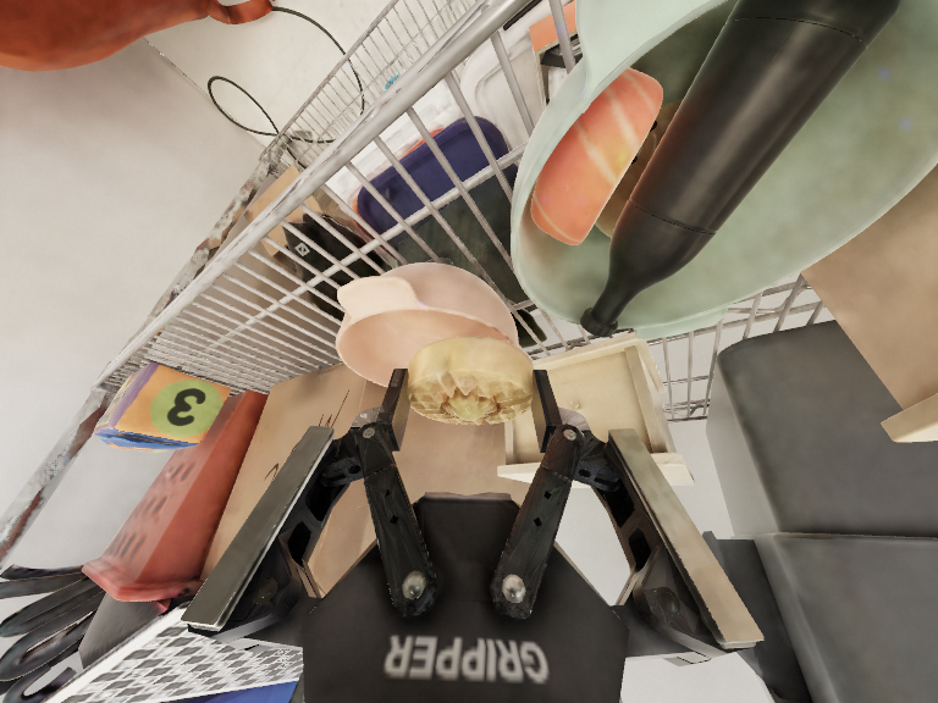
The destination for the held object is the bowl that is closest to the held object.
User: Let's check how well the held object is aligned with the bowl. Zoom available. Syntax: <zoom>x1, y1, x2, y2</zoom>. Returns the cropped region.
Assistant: <zoom>280, 120, 830, 670</zoom>
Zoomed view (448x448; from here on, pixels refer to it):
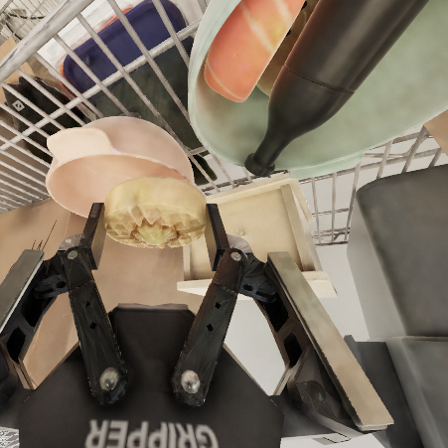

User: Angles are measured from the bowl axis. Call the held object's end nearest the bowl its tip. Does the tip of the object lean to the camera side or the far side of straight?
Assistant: It leans to the far side, by 4.2°.

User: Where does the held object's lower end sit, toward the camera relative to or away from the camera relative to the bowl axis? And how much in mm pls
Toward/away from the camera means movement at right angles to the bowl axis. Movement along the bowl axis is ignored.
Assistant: 17.5 mm toward

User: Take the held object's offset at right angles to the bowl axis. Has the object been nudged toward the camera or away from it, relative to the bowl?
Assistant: Toward it
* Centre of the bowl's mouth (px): (122, 198)
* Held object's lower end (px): (155, 203)
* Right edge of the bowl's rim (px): (191, 203)
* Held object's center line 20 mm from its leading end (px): (154, 228)
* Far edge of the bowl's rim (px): (124, 223)
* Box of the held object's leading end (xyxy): [106, 174, 205, 224]
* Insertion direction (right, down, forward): [0.03, -0.87, 0.50]
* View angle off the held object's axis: 59.5 degrees
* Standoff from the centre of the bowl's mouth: 11.5 mm
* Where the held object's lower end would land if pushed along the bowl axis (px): (155, 190)
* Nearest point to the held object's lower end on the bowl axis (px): (121, 211)
